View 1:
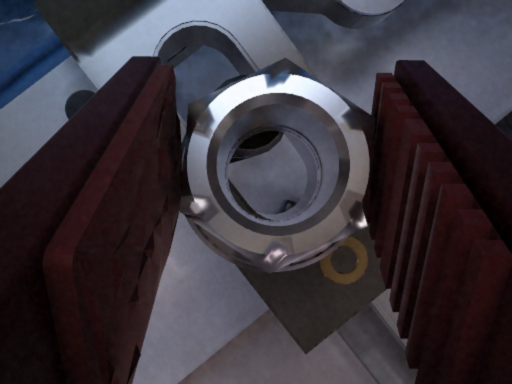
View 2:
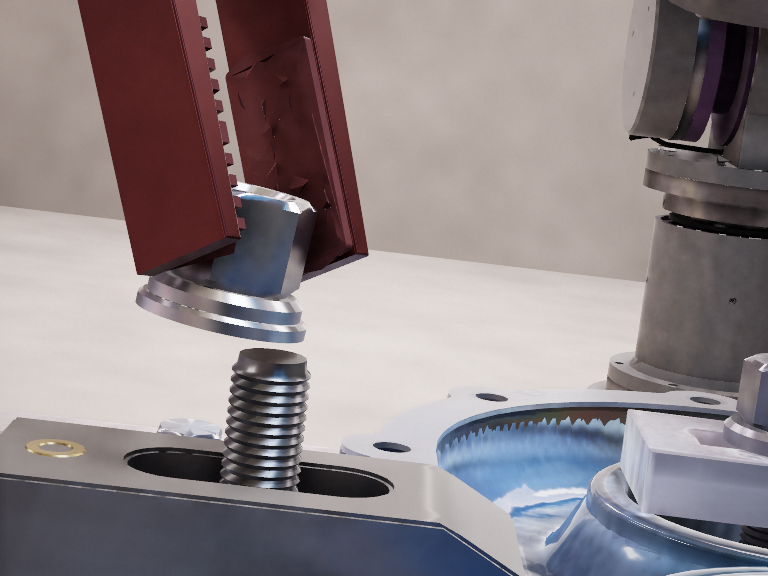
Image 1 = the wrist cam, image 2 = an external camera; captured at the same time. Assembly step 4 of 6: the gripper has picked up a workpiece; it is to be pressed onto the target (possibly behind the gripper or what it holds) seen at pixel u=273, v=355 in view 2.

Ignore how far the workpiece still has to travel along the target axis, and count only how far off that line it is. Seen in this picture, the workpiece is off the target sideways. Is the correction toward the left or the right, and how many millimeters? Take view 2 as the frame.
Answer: Toward the right, 10.5 mm
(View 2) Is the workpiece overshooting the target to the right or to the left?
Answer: left
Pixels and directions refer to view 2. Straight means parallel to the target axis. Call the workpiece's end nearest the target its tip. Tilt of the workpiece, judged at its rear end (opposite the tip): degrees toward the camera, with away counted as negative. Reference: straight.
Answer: -3°
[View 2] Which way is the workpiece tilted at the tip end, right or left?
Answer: Left
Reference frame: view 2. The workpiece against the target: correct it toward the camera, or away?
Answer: toward the camera
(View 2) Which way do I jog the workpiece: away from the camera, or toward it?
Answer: toward
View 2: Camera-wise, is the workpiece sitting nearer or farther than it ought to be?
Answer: farther
